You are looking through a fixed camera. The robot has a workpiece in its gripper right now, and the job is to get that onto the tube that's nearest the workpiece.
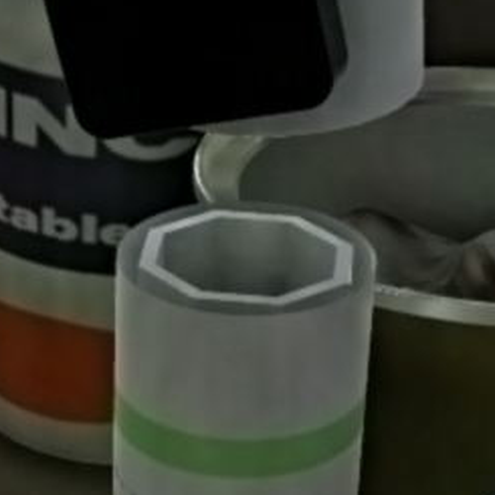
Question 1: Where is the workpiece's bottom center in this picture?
[282, 84]
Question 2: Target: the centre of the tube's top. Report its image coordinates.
[246, 255]
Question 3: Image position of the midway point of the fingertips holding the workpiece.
[257, 58]
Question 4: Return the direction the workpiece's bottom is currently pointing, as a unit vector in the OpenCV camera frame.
[0.06, 0.89, 0.46]
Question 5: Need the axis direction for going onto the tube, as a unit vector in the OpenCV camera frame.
[-0.02, 0.88, 0.47]
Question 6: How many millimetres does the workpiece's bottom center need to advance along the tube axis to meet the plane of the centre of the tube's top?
15.3 mm
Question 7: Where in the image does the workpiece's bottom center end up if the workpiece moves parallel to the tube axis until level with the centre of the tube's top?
[273, 248]
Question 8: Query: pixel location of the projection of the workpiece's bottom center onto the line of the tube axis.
[255, 90]
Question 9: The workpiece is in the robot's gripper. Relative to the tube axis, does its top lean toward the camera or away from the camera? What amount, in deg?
0°
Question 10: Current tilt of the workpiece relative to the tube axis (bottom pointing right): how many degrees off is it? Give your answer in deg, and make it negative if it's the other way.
5
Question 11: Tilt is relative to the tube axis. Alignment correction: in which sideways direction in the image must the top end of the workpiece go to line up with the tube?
Right
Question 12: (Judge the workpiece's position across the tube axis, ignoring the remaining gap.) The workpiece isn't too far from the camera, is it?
Yes, it is.
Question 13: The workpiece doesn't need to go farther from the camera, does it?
No, it doesn't.
